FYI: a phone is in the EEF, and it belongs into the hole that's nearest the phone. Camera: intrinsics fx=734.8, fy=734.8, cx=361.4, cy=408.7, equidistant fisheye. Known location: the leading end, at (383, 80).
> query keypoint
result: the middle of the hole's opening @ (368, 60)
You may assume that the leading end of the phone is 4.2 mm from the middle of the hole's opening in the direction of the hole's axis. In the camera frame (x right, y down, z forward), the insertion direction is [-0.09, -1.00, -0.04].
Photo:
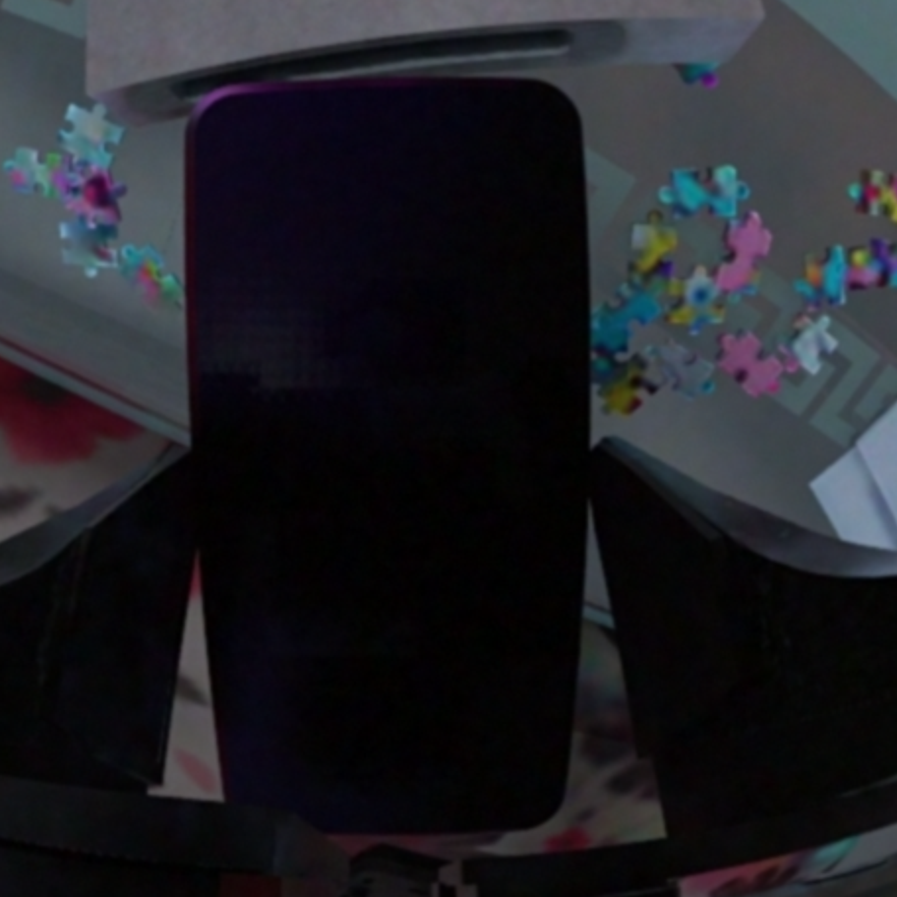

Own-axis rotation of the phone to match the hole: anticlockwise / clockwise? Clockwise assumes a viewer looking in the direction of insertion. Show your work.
Across its leading end, its midline runs from (214, 88) to (551, 82)
Matched to the hole, that would run from (220, 94) to (554, 76)
So it's rolled about 7° clockwise
So: Anticlockwise

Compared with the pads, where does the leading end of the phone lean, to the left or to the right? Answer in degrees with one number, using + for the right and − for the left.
0

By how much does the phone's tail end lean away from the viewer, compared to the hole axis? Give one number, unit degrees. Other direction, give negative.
+4

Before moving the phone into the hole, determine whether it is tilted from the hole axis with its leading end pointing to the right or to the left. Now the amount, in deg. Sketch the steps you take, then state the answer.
Leading end at (383, 80)
50 mm back along its center line: (388, 319)
If it were straight, that would be at (407, 317)
The difference has a component of 18.6 px to the left
At about 5.06 px/mm, that's 18.6 / 5.06 = 3.7 mm
Its tail end leans asin(3.7 / 50) = 4° that way, so its leading end points to the right
So: 4 deg right
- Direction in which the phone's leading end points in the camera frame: [-0.02, -0.99, -0.10]
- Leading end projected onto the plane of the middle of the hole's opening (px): (381, 62)
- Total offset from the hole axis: 2.9 mm
